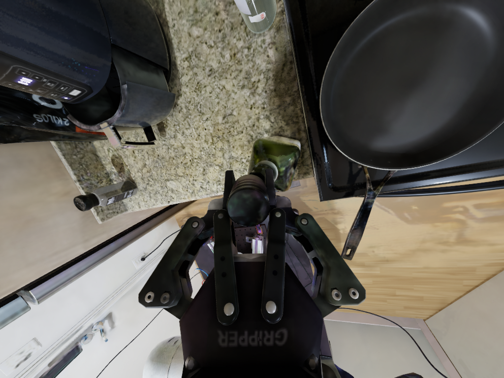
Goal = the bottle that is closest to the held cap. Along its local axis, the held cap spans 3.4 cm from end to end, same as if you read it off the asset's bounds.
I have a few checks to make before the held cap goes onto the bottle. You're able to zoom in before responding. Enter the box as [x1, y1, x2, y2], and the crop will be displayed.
[200, 150, 300, 250]
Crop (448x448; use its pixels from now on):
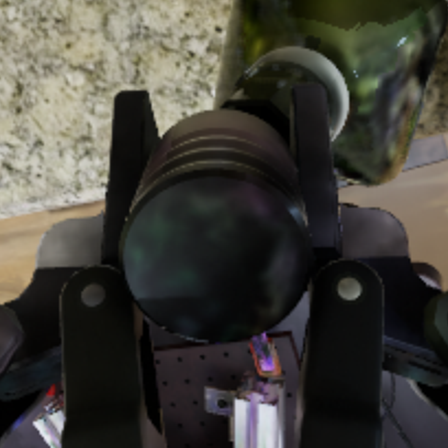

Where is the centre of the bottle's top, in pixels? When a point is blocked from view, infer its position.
(251, 149)

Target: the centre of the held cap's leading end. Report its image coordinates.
(222, 182)

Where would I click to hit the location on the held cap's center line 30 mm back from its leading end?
(217, 250)

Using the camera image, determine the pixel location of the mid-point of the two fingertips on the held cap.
(221, 113)

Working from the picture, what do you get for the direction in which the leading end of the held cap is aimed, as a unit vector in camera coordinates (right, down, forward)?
[0.01, -0.36, 0.93]

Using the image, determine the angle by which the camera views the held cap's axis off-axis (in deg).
22°

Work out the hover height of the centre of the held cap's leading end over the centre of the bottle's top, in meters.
0.023 m

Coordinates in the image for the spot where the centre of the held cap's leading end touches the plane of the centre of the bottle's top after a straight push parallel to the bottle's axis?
(251, 149)

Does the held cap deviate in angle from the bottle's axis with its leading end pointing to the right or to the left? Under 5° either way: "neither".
Left

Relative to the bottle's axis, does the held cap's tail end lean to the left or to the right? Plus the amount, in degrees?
Right, 15°

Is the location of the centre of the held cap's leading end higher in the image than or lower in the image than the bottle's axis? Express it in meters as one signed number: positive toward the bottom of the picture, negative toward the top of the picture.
0.000

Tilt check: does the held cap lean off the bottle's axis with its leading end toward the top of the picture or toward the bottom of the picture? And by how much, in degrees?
Up, 1°

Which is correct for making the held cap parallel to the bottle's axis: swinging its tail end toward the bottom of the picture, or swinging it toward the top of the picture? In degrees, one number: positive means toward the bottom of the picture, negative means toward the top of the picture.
-1
